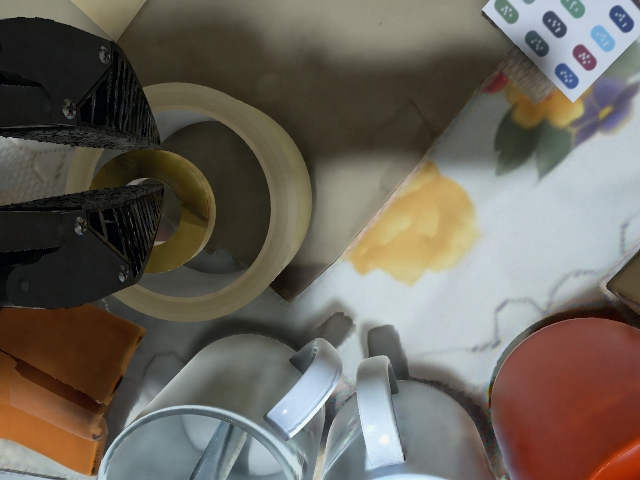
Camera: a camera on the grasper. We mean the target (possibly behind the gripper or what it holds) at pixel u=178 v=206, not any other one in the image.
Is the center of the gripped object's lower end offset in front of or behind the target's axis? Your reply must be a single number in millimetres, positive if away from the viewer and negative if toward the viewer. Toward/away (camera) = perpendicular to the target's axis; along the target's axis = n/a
+7

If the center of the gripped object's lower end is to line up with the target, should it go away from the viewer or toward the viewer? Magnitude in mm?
Toward, 7 mm

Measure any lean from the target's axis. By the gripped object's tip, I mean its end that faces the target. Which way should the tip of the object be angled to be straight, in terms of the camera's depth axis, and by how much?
Toward the camera, 4°

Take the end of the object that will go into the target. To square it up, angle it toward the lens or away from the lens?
Toward the lens

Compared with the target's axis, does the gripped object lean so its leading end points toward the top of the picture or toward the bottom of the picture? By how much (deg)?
Up, 1°

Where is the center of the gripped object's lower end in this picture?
(158, 209)

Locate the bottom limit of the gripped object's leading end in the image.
(171, 266)

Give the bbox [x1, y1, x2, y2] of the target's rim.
[89, 110, 270, 297]

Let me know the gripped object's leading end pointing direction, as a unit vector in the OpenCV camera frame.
[0.05, -0.15, 0.99]

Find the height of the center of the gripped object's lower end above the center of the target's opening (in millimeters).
4 mm

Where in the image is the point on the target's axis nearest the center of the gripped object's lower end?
(174, 207)

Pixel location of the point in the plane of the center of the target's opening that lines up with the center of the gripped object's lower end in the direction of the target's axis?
(162, 208)
